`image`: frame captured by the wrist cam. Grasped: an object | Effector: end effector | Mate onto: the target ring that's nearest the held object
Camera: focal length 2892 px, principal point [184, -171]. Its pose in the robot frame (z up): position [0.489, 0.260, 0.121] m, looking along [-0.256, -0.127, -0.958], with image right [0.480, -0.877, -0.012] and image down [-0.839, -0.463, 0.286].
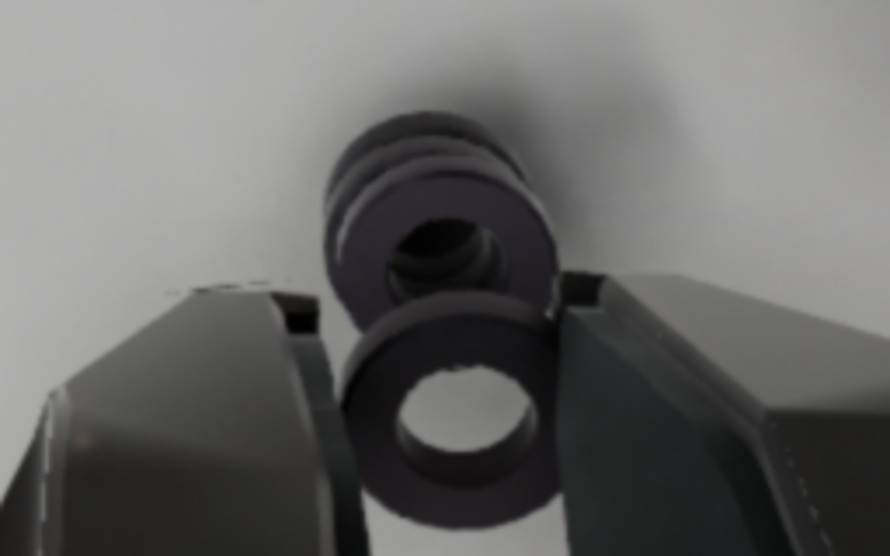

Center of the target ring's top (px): [448, 274]
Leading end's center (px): [462, 395]
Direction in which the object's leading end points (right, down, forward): [0.01, -0.37, 0.93]
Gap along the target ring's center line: 15 mm
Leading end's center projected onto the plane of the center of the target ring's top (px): [433, 223]
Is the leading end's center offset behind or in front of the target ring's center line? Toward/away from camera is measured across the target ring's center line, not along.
In front
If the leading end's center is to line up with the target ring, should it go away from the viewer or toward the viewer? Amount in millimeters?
2 mm away
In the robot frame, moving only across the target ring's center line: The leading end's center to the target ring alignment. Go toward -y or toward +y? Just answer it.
-y
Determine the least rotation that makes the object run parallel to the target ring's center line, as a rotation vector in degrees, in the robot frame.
[-3, 5, 0]
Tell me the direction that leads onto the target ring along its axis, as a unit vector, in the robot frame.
[0.00, 0.00, -1.00]
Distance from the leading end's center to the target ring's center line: 2 mm
